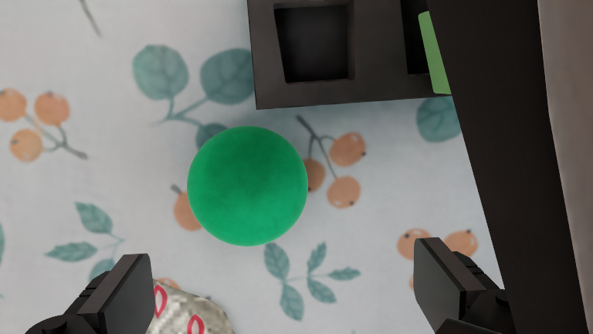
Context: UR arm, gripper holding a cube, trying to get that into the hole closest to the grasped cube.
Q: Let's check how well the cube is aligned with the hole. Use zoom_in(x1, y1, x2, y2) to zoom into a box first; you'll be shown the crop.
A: zoom_in(360, 0, 550, 190)
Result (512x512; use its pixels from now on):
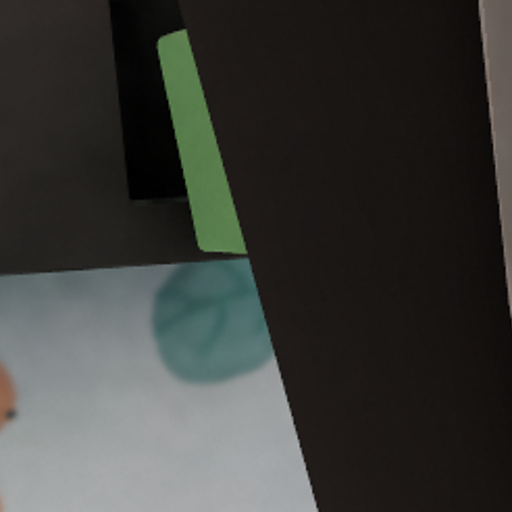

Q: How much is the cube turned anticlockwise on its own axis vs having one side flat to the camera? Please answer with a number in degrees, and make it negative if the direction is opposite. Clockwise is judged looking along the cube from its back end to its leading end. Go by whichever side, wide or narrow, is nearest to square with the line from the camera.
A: +1

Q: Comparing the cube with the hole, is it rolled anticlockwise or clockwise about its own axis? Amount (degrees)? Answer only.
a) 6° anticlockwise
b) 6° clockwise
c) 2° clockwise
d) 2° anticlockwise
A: a

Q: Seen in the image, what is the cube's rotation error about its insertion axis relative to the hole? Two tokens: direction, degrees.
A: anticlockwise 6

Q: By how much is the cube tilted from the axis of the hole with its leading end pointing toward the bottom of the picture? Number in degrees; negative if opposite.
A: +2

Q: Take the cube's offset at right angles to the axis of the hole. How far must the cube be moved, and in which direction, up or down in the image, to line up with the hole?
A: 7.8 mm up

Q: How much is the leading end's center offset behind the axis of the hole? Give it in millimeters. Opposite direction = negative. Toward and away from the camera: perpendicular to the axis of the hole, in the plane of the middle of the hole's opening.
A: +6.3

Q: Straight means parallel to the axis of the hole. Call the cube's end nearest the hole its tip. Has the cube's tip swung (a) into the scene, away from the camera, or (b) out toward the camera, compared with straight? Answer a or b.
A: b

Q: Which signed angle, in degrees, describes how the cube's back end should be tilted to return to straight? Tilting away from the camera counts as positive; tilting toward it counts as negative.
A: -4°

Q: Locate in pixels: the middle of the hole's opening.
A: (215, 91)

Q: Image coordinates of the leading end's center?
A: (269, 130)

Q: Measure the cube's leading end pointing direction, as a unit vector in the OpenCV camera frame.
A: [-0.11, -0.18, 0.98]

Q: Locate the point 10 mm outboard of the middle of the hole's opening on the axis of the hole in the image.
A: (236, 88)

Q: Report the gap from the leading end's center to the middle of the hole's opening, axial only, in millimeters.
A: 7.9 mm

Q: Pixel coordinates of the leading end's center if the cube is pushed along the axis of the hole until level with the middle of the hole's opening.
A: (252, 131)
